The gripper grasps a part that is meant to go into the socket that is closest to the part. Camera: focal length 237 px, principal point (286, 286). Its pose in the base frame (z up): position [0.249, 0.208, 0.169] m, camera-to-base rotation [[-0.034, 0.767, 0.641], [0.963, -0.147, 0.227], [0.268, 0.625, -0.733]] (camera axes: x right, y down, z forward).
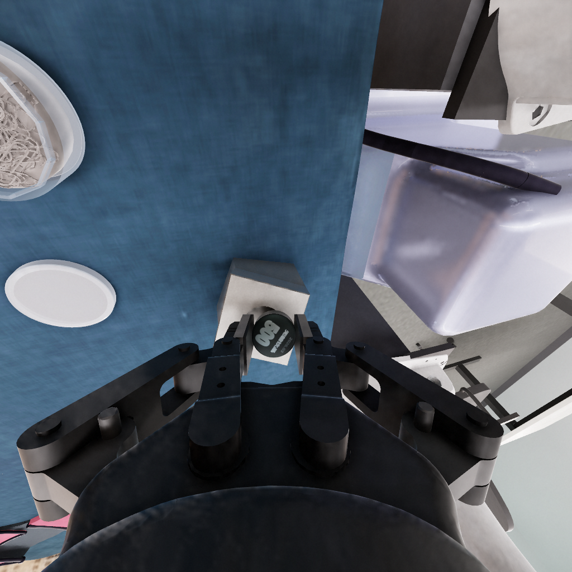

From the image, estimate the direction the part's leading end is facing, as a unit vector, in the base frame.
[0.60, 0.19, -0.77]
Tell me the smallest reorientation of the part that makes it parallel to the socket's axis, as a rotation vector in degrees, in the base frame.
[-1, 11, 2]
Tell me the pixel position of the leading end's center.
(274, 330)
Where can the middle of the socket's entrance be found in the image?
(263, 325)
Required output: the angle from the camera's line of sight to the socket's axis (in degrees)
23.5 degrees
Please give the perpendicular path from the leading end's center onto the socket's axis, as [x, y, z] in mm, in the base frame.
[0.1, -7.6, -1.6]
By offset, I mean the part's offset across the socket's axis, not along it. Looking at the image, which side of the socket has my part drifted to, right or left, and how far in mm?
Right, 8 mm
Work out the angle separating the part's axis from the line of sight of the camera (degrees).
13.4 degrees
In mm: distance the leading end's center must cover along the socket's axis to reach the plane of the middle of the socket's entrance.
9 mm
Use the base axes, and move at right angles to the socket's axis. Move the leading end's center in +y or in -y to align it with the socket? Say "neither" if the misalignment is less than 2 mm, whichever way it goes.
-y
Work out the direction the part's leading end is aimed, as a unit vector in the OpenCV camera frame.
[-0.04, -0.05, 1.00]
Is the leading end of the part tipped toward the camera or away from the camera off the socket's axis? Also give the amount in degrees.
away, 11.3 degrees
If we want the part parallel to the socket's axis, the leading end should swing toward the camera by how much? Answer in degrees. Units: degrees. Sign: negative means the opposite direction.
+11.3
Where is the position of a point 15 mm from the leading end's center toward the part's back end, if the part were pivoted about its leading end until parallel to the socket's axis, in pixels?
(274, 340)
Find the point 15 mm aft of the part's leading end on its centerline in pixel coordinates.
(273, 336)
